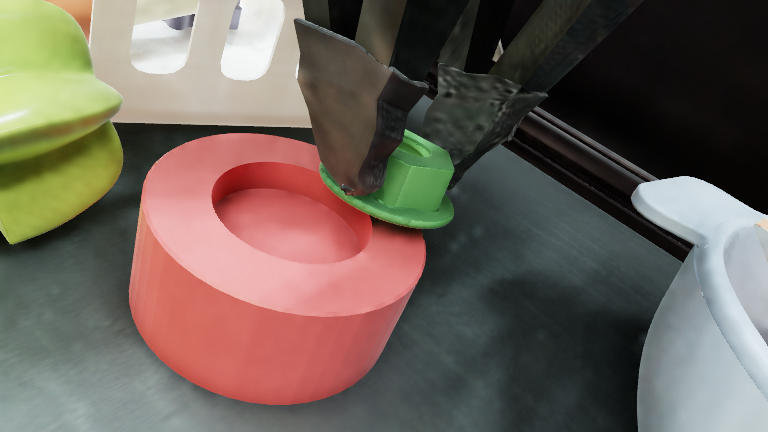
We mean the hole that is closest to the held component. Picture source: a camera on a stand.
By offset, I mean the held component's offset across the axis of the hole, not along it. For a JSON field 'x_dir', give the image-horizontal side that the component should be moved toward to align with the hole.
left

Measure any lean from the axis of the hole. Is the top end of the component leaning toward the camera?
No

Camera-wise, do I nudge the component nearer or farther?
nearer

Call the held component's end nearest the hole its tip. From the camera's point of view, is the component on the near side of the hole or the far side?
The far side.
